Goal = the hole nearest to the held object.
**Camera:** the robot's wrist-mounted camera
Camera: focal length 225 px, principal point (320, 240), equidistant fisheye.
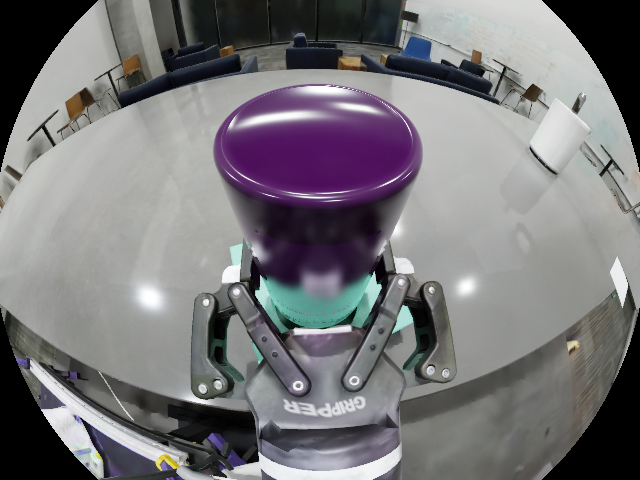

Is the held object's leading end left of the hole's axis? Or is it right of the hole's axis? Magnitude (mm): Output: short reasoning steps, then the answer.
Lower end at (316, 282), hole at (316, 292)
Gap along the axis ≈ 5.1 mm
Pushed straight in, it lands at (316, 284)
Its miss has a component of 0.9 px left
Scale that way ≈ 1.09 px/mm
Offset = 0.9 / 1.09 = 0.8 mm
Answer: Left, 0.8 mm

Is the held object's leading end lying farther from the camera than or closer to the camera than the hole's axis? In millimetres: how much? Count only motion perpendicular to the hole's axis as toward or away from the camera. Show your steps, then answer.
Lower end at (316, 282), hole at (316, 292)
Gap along the axis ≈ 5.1 mm
Pushed straight in, it lands at (316, 284)
Its miss has a component of 8.1 px farther from the camera
Scale that way ≈ 1.02 px/mm
Offset = 8.1 / 1.02 = 7.9 mm
Answer: Farther, 7.9 mm

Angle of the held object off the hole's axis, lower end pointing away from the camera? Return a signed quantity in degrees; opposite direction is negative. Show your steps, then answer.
Lower end at (316, 282)
50 mm back along its center line: (316, 260)
If it were straight, that would be at (317, 256)
The difference has a component of 3.7 px closer to the camera
At about 1.27 px/mm, that's 3.7 / 1.27 = 2.9 mm
Its tail end leans asin(2.9 / 50) = 3° that way, so its lower end points farther from the camera
Answer: 3
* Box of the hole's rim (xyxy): [270, 252, 362, 338]
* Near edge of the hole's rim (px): (314, 338)
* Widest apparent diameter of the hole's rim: 92 px
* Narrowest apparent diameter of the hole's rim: 86 px
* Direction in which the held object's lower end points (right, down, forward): [-0.02, 0.48, 0.88]
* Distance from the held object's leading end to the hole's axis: 8.0 mm
